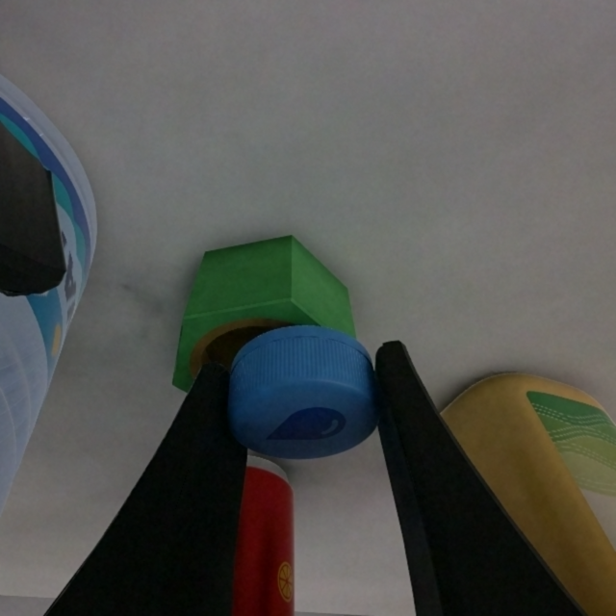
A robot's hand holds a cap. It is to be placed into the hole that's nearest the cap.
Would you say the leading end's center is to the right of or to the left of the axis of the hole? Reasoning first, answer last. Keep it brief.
Leading end at x=302, y=373, hole at x=262, y=371
Gap along the axis ≈ 9.1 mm
Pushed straight in, it lands at x=301, y=344
Its miss has a component of 37.8 px right
Scale that way ≈ 3.99 px/mm
Offset = 37.8 / 3.99 = 9.5 mm
So: right

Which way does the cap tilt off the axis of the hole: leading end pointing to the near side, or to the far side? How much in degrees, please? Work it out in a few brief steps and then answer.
If it were straight, the cap would be seen about 50° from end-on
It's seen about 53° from end-on
Its back end leans 53 - 50 = 3° to the far side, so its leading end points to the near side
So: near side, 3°

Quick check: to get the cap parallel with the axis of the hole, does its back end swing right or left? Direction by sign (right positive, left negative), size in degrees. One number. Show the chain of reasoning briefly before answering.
Leading end at x=302, y=373
10 mm back along its center line: x=304, y=413
If it were straight, that would be at x=303, y=411
The difference has a component of 1.0 px right
At about 4.86 px/mm, that's 1.0 / 4.86 = 0.2 mm
Its back end leans asin(0.2 / 10) = 1° that way, so its leading end points left
So: -1

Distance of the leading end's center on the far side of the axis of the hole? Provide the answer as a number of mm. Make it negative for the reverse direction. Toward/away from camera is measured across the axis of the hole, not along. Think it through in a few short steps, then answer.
Leading end at x=302, y=373, hole at x=262, y=371
Gap along the axis ≈ 9.1 mm
Pushed straight in, it lands at x=301, y=344
Its miss has a component of 27.6 px to the near side
Scale that way ≈ 2.69 px/mm
Offset = 27.6 / 2.69 = 10.3 mm
So: -10.3
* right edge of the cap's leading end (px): x=371, y=374
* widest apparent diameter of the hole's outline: 125 px
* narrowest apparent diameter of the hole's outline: 82 px
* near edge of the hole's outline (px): x=262, y=326
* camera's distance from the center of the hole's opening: 10.0 cm
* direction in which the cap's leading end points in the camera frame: [-0.05, -0.68, 0.73]
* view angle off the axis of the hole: 50°
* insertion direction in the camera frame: [-0.03, -0.65, 0.76]
